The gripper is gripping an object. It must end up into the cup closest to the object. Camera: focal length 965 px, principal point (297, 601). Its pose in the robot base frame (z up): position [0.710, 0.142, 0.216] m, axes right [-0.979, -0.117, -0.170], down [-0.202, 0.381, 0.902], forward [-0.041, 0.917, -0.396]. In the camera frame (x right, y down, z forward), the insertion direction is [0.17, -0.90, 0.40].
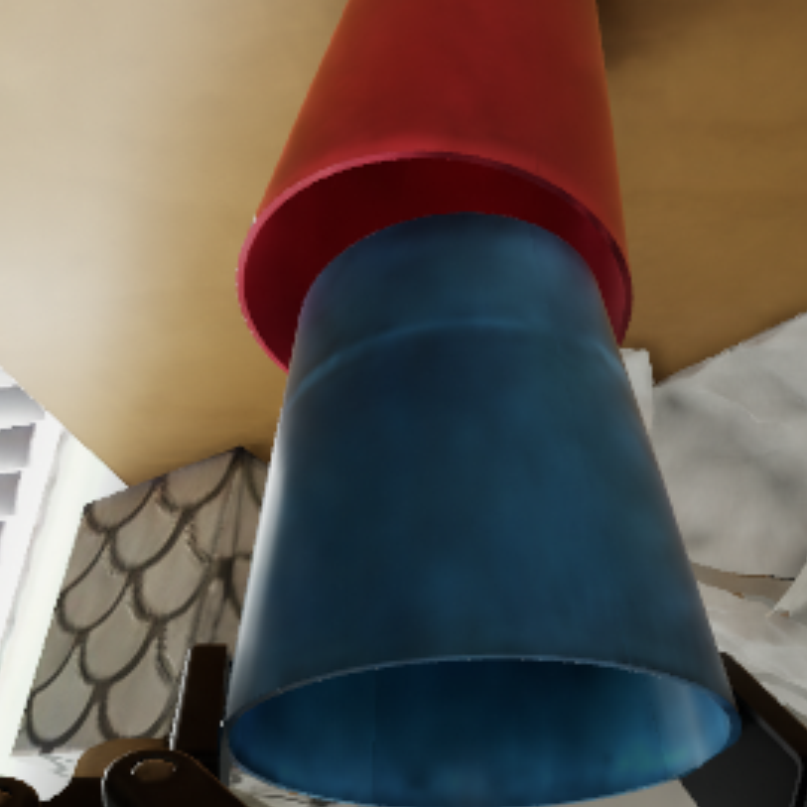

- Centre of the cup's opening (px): (427, 313)
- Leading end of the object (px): (446, 328)
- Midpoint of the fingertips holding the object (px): (444, 676)
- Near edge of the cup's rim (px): (447, 158)
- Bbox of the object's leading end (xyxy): [298, 209, 600, 418]
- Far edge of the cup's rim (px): (413, 421)
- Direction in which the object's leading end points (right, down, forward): [0.02, -0.90, 0.44]
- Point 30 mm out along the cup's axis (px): (408, 440)
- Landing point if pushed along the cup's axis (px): (449, 302)

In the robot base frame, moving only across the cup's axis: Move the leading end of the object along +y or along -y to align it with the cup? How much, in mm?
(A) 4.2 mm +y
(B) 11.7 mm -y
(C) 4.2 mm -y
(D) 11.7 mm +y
A

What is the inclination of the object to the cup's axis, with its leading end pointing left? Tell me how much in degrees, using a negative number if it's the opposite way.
8.5

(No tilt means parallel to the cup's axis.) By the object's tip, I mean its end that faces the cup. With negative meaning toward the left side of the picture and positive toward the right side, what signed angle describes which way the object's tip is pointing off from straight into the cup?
-8.5°

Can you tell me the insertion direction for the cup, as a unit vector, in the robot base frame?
[0.00, 0.00, -1.00]

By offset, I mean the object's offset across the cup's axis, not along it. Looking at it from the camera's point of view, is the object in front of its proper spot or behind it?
front

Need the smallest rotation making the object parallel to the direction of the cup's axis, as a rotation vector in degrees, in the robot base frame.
[-3, 8, 0]

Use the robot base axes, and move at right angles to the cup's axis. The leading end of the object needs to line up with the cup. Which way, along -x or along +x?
+x

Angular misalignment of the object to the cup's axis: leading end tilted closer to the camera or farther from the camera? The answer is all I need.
Farther
